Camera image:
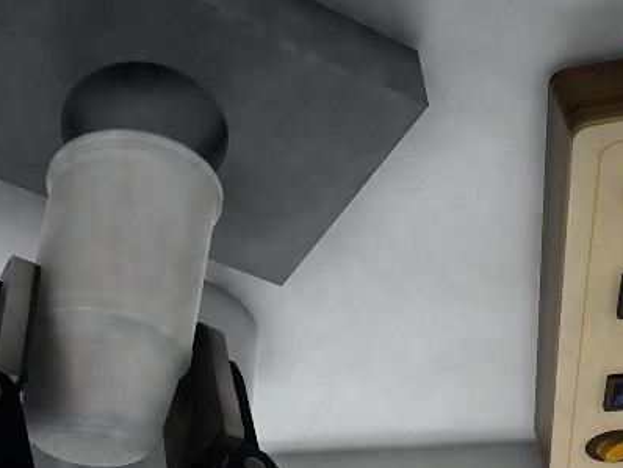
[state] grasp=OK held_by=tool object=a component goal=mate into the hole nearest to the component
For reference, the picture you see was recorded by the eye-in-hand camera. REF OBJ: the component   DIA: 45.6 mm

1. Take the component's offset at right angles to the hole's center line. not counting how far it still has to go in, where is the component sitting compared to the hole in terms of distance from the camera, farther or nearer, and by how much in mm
nearer, 3 mm

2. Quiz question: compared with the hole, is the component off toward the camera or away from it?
Toward it

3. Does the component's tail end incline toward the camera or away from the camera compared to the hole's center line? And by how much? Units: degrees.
Away, 9°
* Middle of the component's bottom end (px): [135, 190]
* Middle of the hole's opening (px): [144, 135]
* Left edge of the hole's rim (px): [60, 116]
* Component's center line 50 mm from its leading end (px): [103, 361]
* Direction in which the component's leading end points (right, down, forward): [0.10, -0.82, 0.56]

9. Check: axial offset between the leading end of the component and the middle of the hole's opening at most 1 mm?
No
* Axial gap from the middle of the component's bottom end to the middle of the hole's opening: 27 mm
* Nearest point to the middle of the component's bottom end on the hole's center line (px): [129, 198]
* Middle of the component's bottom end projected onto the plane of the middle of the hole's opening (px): [149, 127]
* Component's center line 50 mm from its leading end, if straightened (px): [102, 341]
